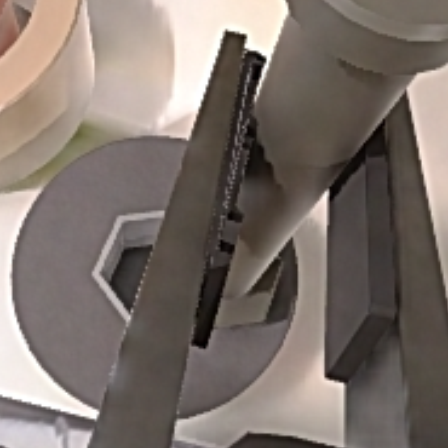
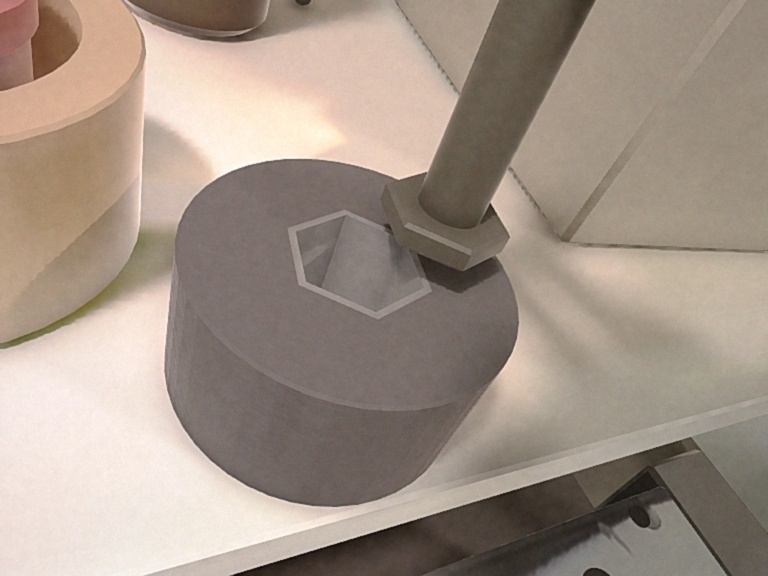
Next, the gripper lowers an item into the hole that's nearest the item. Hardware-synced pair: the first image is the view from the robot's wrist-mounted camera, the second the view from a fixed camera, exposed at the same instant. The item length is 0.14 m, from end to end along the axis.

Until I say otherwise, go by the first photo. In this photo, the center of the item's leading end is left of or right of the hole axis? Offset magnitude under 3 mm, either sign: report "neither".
right

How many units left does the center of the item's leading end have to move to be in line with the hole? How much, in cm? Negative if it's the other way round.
1.91

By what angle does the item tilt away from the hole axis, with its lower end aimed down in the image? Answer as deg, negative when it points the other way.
0.9

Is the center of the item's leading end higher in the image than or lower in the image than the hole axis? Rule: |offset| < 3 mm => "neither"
lower

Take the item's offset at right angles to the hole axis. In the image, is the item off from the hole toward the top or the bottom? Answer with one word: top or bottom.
bottom

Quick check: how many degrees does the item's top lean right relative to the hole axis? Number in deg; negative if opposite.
0.8
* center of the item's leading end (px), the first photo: (223, 274)
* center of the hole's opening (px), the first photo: (156, 265)
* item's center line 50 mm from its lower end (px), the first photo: (254, 222)
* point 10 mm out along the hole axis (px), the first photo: (158, 258)
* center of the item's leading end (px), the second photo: (439, 228)
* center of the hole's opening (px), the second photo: (359, 259)
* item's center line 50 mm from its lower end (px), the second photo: (530, 39)
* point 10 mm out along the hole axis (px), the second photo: (371, 229)
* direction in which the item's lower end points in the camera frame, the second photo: [-0.31, 0.70, 0.64]
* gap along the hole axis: 1.01 cm
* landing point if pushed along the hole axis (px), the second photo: (425, 257)
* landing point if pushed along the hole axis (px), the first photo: (219, 281)
